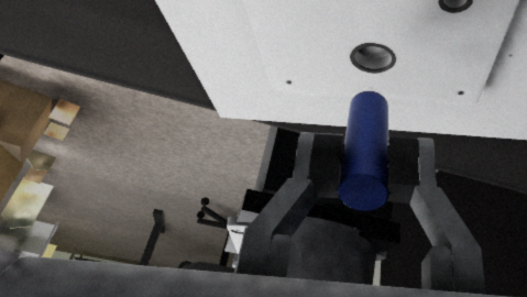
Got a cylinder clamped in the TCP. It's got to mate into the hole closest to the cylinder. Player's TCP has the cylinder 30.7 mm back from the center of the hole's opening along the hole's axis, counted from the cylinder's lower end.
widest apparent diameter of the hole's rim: 37 px
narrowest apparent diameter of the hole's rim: 24 px
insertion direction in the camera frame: [0.11, -0.81, 0.58]
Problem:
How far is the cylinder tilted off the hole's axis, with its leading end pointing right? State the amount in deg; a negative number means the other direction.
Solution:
-1
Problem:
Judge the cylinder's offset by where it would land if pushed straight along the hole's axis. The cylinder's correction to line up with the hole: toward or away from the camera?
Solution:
Away
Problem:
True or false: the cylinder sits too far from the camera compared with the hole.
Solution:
False
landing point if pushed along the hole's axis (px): (373, 52)
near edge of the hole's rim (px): (374, 46)
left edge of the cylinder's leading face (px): (349, 105)
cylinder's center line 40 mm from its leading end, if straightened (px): (361, 197)
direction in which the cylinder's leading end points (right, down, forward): [0.10, -0.52, 0.85]
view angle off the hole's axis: 50 degrees
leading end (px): (369, 106)
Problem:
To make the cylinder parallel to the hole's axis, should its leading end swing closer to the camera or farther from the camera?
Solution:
closer
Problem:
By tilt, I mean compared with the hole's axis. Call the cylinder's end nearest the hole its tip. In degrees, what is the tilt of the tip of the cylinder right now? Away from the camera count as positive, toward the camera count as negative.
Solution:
+23°
